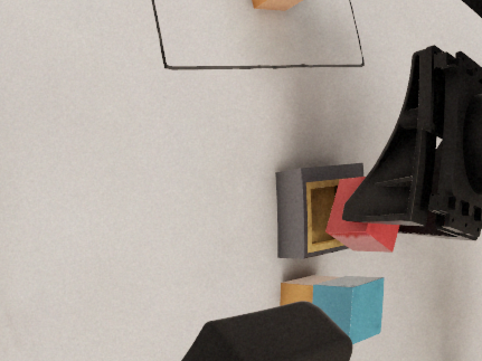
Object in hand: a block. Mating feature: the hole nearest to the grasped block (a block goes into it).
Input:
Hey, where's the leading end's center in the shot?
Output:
(347, 215)
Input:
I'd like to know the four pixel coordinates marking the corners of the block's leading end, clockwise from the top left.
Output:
(339, 179), (366, 200), (353, 251), (324, 231)
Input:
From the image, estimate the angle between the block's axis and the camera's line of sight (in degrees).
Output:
51°
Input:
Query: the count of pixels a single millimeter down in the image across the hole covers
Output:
1.3
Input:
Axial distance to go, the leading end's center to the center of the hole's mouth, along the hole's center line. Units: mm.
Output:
20.0 mm
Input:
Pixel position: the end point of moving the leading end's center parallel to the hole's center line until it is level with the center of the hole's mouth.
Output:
(328, 217)
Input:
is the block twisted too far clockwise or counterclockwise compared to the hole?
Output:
clockwise
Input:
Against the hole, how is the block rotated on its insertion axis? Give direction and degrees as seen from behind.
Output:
Clockwise 27°
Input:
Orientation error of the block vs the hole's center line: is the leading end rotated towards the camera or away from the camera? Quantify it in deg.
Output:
0°
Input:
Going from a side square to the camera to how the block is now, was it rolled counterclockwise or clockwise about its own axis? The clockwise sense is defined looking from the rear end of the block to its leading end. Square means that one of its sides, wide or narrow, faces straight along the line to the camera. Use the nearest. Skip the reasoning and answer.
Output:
Clockwise
